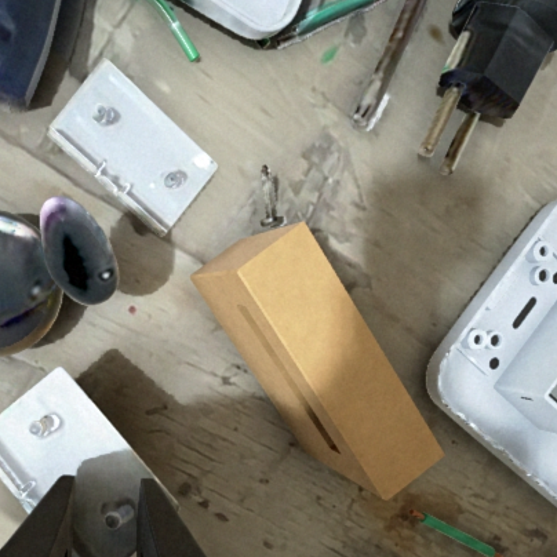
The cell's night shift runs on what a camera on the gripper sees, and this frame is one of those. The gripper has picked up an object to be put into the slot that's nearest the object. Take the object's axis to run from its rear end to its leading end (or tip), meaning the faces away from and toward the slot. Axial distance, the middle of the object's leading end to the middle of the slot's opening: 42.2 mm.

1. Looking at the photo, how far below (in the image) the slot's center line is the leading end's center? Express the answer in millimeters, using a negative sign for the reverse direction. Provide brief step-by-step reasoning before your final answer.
Leading end at [120, 434], slot at [289, 381]
Gap along the axis ≈ 42.2 mm
Pushed straight in, it lands at [262, 328]
Its miss has a component of 58.3 px toward the top of the picture
Scale that way ≈ 4.16 px/mm
Offset = 58.3 / 4.16 = 14.0 mm
=> -14.0
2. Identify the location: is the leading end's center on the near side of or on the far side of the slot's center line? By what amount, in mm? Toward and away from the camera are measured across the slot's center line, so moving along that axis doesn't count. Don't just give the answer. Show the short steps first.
Leading end at [120, 434], slot at [289, 381]
Gap along the axis ≈ 42.2 mm
Pushed straight in, it lands at [262, 328]
Its miss has a component of 12.4 px to the near side
Scale that way ≈ 1.2 px/mm
Offset = 12.4 / 1.2 = 10.3 mm
=> near side, 10.3 mm
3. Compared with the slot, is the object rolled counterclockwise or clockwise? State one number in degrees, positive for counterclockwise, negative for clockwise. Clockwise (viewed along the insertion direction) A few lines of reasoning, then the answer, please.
Across its leading end, its midline runs from [62, 367] to [180, 506]
Matched to the slot, that would run from [63, 365] to [173, 499]
So it's rolled about 19° counterclockwise
=> +19
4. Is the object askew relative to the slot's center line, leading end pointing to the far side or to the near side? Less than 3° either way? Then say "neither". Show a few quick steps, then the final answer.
If it were straight, the object would be seen about 93° from end-on
It's seen about 86° from end-on
Its rear end leans 93 - 86 = 7° to the near side, so its leading end points to the far side
=> far side
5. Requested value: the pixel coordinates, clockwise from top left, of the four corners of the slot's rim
[236, 304], [244, 305], [342, 455], [330, 449]
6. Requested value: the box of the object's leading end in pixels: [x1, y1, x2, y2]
[62, 366, 181, 506]
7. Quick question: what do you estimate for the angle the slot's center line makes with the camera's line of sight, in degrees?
74°
